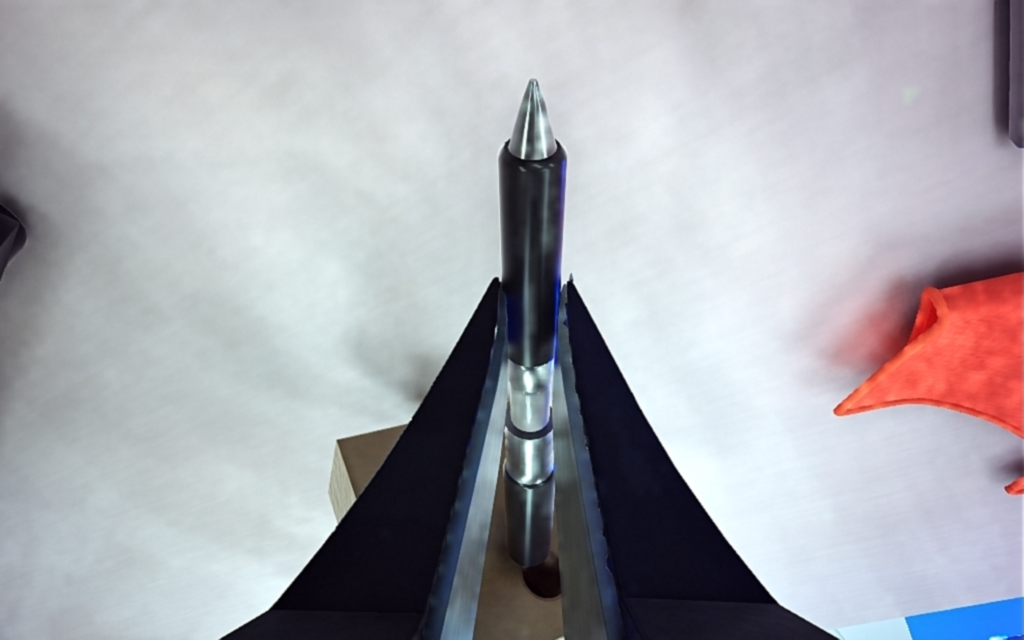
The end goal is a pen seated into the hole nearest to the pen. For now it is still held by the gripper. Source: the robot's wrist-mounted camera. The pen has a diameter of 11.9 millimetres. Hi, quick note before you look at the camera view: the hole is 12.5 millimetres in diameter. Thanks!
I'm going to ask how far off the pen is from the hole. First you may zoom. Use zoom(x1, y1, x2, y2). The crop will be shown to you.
zoom(450, 440, 650, 640)
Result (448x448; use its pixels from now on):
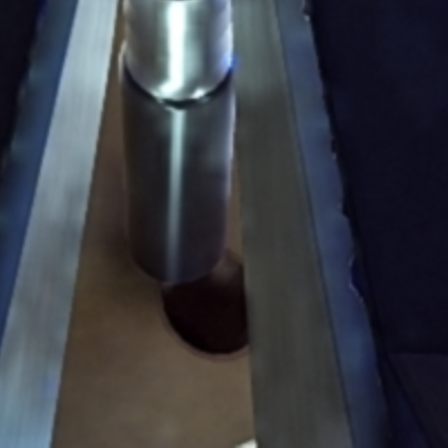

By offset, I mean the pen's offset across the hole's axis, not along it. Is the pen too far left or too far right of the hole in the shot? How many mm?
Left, 4.8 mm

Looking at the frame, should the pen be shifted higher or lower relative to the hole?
Lower

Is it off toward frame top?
Yes

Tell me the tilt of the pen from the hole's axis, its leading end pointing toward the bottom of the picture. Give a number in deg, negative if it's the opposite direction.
+1
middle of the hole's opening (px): (212,301)
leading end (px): (176,239)
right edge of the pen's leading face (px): (226,239)
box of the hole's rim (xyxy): [161, 250, 262, 354]
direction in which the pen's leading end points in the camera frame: [0.01, 0.71, 0.71]
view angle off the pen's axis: 26°
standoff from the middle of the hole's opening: 1.6 mm
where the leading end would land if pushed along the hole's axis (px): (172,246)
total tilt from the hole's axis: 16°
